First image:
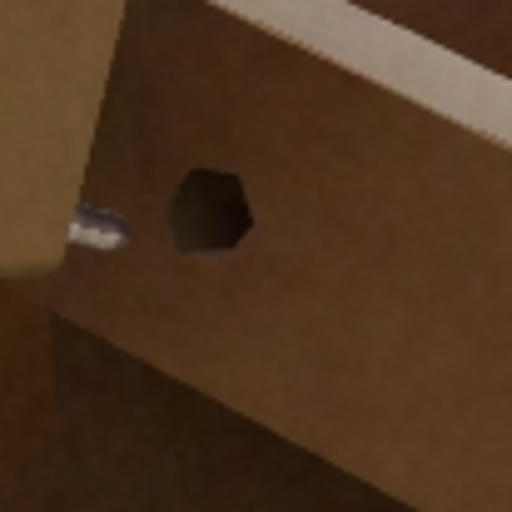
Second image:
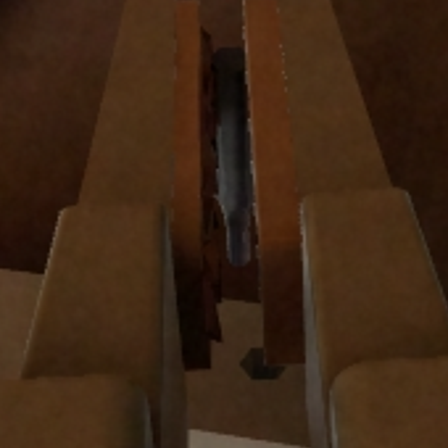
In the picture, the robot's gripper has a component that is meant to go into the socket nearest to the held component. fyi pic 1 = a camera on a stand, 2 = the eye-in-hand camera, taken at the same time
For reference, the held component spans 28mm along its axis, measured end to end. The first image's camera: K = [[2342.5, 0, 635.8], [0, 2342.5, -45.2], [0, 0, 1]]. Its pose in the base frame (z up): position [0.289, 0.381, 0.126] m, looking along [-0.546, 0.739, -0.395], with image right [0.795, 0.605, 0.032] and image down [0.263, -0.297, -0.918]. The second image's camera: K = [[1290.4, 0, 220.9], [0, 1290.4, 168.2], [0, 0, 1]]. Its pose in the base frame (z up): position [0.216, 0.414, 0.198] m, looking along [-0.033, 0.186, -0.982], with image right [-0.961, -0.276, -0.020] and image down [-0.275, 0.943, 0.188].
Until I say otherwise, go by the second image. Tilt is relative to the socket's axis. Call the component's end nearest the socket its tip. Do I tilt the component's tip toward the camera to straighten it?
Yes.
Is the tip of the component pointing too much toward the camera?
No
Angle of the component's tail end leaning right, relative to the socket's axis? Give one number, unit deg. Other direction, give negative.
+1
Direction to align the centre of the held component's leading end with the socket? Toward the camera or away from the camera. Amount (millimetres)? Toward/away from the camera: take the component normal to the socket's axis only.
0.5 mm toward
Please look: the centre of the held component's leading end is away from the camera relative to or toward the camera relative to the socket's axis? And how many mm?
0.5 mm away
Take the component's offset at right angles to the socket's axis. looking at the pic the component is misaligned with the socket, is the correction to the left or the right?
to the right
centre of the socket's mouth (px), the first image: (208, 214)
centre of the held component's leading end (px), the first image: (113, 234)
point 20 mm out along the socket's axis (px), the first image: (31, 219)
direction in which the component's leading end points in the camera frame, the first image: [0.25, 0.22, 0.94]
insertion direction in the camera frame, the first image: [0.26, 0.09, 0.96]
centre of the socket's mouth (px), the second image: (264, 363)
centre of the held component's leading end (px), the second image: (239, 261)
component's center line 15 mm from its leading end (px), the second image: (234, 161)
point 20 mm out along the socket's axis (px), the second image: (256, 228)
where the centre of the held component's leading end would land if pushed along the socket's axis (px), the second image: (246, 360)
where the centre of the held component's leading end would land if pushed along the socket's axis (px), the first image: (238, 228)
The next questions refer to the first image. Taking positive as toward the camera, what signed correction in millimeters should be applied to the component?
-1.9 mm
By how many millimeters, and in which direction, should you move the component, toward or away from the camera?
1.9 mm away from the camera
